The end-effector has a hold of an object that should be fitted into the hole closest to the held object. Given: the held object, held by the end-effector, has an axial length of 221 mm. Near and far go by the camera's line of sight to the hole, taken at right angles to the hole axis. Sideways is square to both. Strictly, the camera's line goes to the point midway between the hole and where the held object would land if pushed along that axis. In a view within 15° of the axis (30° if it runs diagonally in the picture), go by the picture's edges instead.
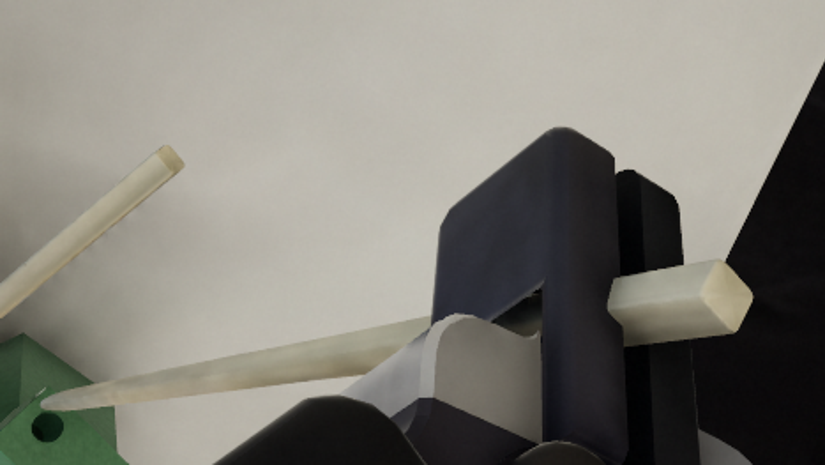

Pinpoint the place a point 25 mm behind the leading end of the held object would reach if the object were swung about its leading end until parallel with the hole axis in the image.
(75, 384)
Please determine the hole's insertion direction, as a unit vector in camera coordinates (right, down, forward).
[-0.59, 0.33, 0.74]
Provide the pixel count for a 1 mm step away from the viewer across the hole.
4.7
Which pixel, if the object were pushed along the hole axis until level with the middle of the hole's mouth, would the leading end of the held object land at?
(44, 404)
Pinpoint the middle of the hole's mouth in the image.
(47, 427)
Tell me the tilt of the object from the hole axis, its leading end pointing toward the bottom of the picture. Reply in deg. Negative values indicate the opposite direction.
-6
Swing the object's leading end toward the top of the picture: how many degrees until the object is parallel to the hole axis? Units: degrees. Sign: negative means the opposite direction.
-6
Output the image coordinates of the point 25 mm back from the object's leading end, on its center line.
(75, 399)
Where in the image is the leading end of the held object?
(44, 404)
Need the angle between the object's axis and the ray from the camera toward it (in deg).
14 deg
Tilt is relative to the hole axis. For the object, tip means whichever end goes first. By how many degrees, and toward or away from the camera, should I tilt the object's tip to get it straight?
3 degrees, toward the camera.
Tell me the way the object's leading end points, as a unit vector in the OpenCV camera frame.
[-0.60, 0.21, 0.77]
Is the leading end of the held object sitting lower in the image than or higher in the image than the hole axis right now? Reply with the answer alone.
Higher
